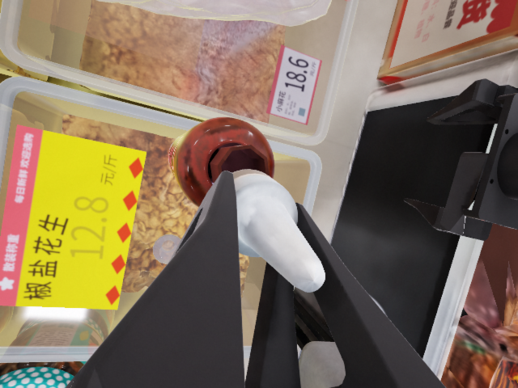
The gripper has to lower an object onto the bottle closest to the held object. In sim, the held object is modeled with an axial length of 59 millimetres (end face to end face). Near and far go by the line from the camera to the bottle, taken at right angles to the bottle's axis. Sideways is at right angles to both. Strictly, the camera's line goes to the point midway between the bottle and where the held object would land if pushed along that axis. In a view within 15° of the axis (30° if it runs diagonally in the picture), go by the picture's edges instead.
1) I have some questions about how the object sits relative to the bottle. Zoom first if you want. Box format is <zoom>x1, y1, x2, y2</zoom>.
<zoom>170, 80, 380, 290</zoom>
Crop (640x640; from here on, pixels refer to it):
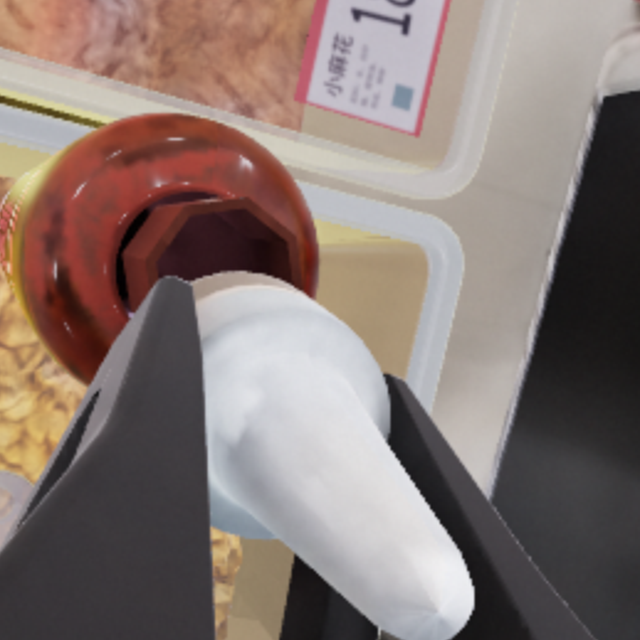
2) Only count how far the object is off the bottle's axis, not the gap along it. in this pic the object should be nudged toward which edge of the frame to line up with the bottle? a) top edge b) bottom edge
a
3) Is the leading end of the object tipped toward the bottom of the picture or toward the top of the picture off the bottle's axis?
up
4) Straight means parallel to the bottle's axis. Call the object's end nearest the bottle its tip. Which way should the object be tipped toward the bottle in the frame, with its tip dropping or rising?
dropping
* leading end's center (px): (233, 376)
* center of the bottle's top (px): (227, 280)
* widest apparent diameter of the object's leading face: 215 px
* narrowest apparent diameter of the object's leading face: 198 px
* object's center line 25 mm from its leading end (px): (291, 443)
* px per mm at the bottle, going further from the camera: 7.2
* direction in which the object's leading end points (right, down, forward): [-0.28, -0.25, 0.93]
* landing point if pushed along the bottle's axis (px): (223, 369)
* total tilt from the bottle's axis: 7°
